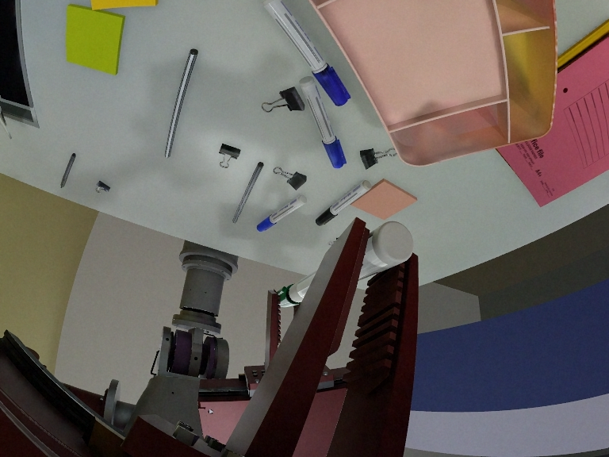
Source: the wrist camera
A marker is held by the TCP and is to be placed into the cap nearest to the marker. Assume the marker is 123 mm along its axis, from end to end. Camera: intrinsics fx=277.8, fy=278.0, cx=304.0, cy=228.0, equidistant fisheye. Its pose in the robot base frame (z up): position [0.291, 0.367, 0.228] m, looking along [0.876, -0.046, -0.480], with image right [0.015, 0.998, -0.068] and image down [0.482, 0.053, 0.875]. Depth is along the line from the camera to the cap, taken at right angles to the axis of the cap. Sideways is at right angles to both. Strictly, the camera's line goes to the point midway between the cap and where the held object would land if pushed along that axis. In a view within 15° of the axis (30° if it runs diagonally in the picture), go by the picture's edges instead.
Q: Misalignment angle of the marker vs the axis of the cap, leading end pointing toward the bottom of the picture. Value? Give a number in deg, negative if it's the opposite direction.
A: -1
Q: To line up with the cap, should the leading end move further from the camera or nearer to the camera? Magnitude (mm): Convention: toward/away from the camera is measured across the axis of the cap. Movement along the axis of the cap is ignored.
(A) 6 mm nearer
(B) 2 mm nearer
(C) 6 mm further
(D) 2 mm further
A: D
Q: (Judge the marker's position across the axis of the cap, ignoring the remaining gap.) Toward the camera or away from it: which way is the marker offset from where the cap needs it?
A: Toward
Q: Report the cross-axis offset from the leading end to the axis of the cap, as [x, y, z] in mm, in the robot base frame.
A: [0.3, 1.4, -1.4]
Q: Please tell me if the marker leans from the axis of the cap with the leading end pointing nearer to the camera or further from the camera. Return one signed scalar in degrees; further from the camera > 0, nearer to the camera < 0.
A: 1
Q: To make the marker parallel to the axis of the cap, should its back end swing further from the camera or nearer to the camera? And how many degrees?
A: 1° further
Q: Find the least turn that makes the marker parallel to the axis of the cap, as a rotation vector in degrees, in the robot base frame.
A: [0, -1, 0]
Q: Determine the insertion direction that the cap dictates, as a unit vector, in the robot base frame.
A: [0.95, -0.30, -0.10]
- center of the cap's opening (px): (295, 294)
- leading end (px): (297, 293)
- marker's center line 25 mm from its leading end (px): (307, 288)
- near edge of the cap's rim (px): (287, 298)
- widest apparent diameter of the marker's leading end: 19 px
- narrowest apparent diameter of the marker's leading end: 18 px
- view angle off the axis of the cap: 16°
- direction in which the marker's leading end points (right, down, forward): [-0.27, 0.34, 0.90]
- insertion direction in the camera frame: [-0.27, 0.36, 0.89]
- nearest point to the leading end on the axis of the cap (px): (300, 291)
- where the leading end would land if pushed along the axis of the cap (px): (293, 295)
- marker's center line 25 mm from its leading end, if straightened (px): (308, 287)
